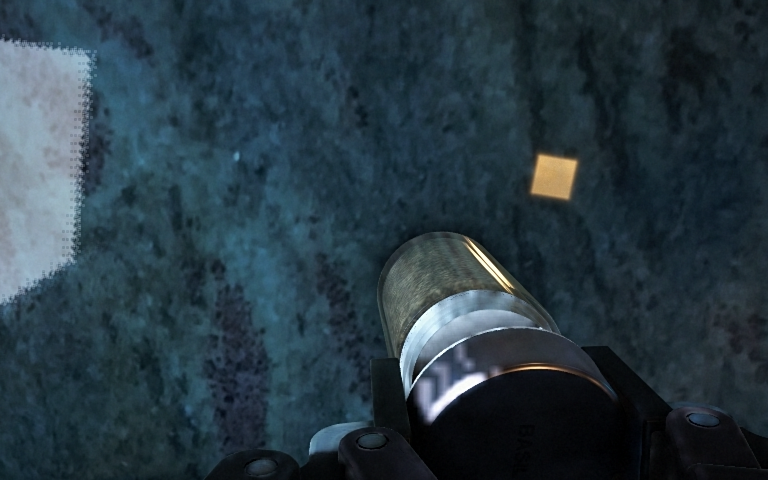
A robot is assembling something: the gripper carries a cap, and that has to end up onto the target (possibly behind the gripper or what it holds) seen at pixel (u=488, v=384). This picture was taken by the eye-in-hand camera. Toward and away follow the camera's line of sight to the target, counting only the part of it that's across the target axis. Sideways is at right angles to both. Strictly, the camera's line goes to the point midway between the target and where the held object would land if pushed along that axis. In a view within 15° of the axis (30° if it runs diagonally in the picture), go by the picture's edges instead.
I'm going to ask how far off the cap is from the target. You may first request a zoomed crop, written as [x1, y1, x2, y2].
[310, 160, 630, 480]
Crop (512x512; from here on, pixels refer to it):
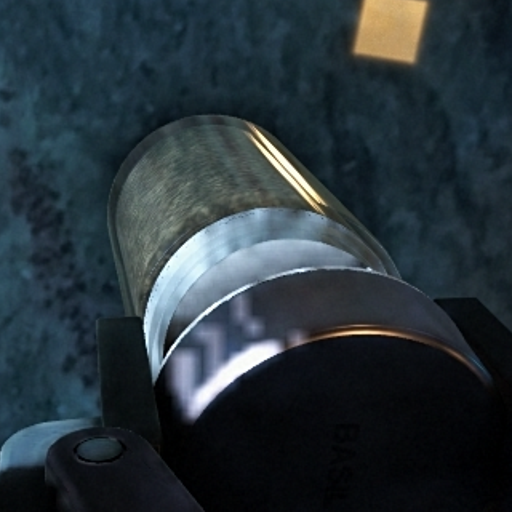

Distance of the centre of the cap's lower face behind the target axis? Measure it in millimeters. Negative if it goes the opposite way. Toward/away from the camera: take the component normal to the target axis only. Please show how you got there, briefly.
Leading end at x=308, y=405, target at x=286, y=359
Gap along the axis ≈ 14.3 mm
Pushed straight on, it lands at x=287, y=362
Its miss has a component of 3.3 px away from the viewer
Scale that way ≈ 6.26 px/mm
Offset = 3.3 / 6.26 = 0.5 mm
Answer: +0.5

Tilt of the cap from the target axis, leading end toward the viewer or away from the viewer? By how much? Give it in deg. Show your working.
Leading end at x=308, y=405
10 mm back along its center line: x=328, y=455
If it were straight, that would be at x=326, y=440
The difference has a component of 15.9 px away from the viewer
At about 7.16 px/mm, that's 15.9 / 7.16 = 2.2 mm
Its rear end leans asin(2.2 / 10) = 13° that way, so its leading end points toward the viewer
Answer: toward, 13 degrees

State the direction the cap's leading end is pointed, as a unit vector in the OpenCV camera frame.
[-0.10, -0.41, 0.90]

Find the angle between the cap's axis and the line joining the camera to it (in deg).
41 degrees

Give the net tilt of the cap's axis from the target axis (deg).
13 degrees
